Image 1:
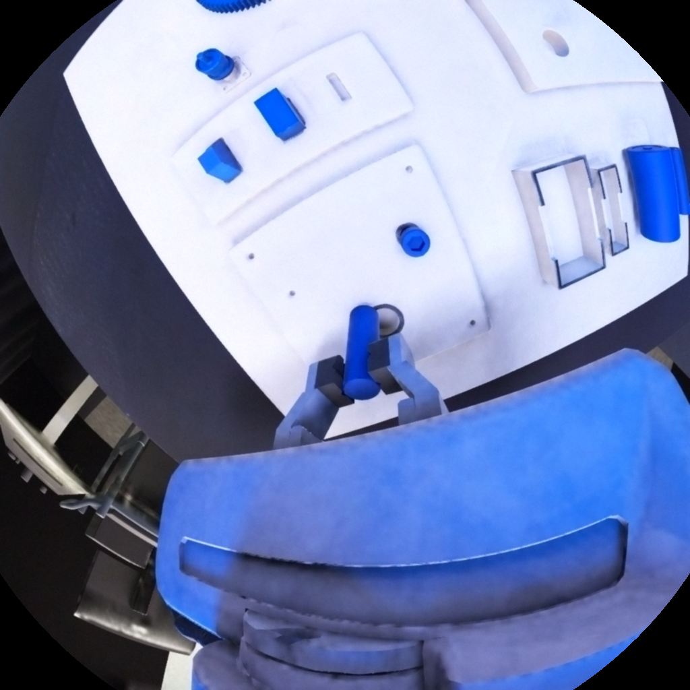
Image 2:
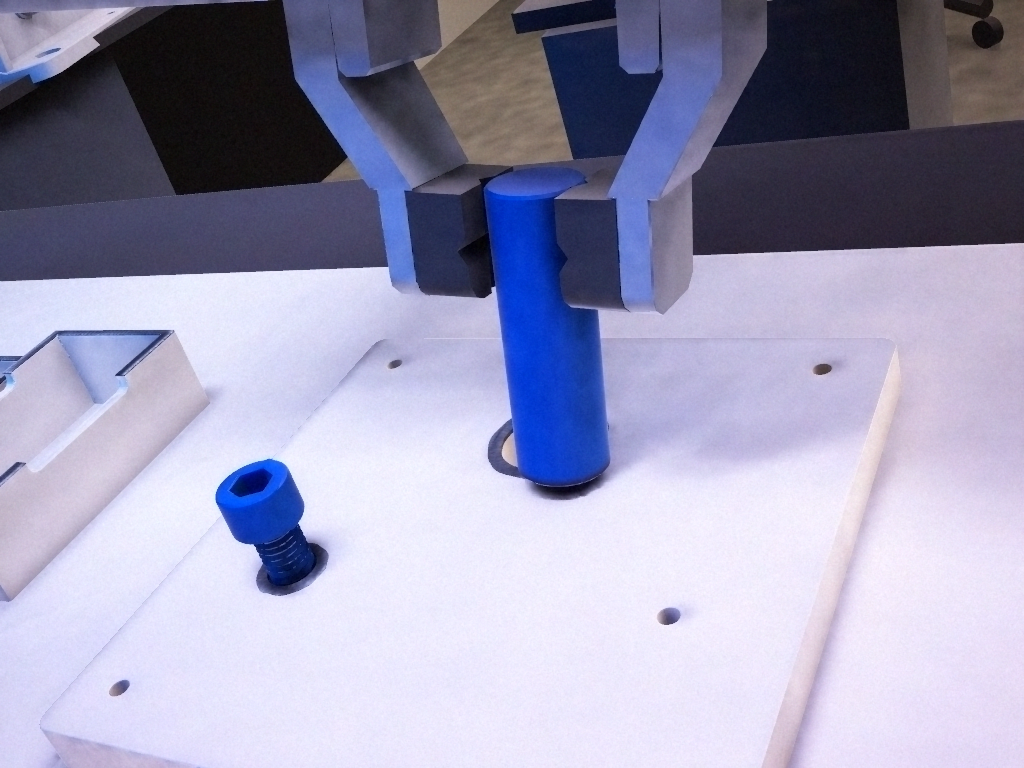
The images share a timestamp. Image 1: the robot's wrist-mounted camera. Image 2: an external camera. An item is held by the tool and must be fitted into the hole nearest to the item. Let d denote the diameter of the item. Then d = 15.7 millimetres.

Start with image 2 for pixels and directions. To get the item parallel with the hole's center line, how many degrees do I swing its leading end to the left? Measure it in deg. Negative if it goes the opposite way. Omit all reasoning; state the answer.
-10

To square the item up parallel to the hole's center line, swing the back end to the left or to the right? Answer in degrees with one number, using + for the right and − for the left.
-10

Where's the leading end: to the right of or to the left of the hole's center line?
Right

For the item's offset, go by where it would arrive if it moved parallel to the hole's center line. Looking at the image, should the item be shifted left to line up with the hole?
Yes

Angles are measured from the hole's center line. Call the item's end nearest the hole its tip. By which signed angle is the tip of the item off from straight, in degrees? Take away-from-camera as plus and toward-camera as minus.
-5°

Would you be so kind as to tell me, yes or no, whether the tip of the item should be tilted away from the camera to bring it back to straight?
Yes

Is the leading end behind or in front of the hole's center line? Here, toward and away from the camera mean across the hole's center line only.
In front

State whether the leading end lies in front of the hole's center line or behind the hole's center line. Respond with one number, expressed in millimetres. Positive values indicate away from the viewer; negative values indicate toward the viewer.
-11.7

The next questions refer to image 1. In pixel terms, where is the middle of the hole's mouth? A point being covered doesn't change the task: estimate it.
(384, 322)

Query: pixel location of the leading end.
(364, 316)

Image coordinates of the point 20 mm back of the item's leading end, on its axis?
(363, 341)

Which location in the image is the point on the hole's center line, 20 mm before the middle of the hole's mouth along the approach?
(386, 341)

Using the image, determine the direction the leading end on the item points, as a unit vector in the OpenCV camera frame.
[0.07, -0.69, 0.72]

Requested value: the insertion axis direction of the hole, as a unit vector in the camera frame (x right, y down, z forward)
[0.06, -0.54, 0.84]

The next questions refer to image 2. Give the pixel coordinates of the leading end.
(564, 464)

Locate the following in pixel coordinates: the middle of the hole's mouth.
(547, 438)

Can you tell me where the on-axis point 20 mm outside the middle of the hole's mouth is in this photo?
(517, 344)

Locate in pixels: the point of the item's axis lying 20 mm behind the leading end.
(553, 356)

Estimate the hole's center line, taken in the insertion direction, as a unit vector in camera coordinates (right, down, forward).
[0.27, 0.82, 0.51]

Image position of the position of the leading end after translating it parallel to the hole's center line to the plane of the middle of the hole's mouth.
(566, 472)

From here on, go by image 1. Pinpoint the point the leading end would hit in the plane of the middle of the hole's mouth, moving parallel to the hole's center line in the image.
(364, 314)
